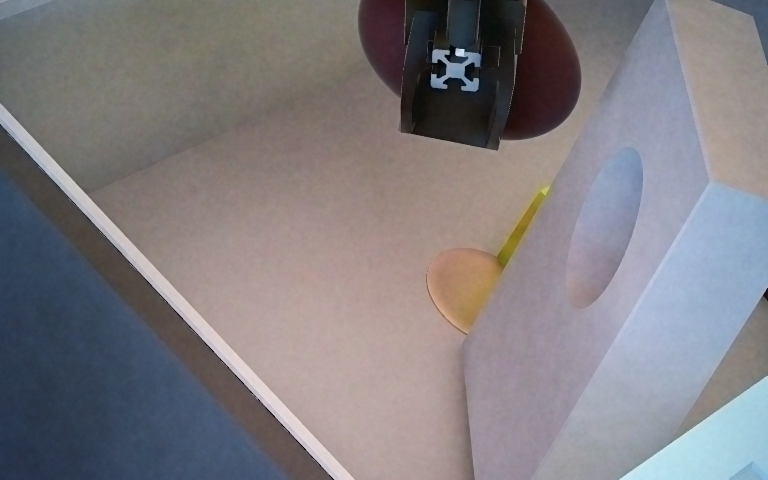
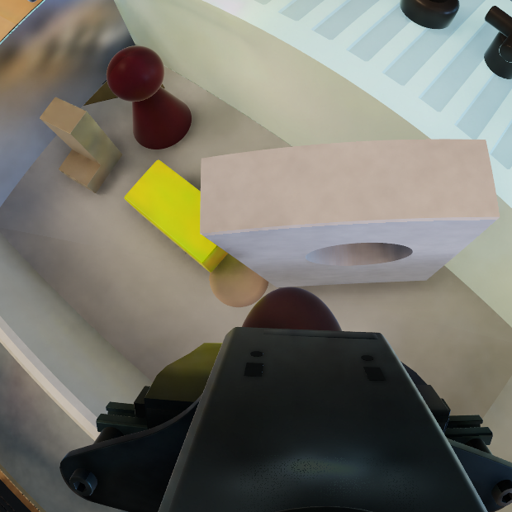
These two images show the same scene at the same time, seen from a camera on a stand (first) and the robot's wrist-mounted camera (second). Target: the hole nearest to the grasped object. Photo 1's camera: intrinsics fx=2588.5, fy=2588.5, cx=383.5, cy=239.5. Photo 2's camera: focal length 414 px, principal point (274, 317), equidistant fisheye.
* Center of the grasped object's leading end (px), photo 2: (288, 289)
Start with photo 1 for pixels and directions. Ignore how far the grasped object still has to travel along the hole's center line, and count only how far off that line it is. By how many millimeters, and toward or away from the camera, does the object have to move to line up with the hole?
15.0 mm toward the camera.
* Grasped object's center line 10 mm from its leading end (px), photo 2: (289, 317)
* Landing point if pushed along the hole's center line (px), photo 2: (287, 251)
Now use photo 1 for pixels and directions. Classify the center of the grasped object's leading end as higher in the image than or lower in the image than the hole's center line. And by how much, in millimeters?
Higher, 23.8 mm
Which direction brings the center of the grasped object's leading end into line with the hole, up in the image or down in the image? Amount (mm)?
Down, 23.8 mm
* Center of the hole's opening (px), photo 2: (359, 255)
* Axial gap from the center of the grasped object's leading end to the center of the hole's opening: 13.2 mm
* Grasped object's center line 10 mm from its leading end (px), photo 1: (535, 87)
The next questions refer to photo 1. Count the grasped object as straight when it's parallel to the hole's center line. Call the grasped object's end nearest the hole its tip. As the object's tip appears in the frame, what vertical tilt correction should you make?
Tip tilted up
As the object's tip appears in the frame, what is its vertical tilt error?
Tip tilted down
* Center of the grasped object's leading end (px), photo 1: (567, 108)
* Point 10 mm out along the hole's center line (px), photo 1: (565, 214)
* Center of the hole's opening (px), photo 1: (603, 227)
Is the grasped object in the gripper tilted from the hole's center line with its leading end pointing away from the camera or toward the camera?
Away
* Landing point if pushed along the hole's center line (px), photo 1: (617, 125)
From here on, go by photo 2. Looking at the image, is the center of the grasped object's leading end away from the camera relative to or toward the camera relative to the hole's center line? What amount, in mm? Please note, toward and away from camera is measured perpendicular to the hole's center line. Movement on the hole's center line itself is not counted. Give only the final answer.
Toward, 11.9 mm
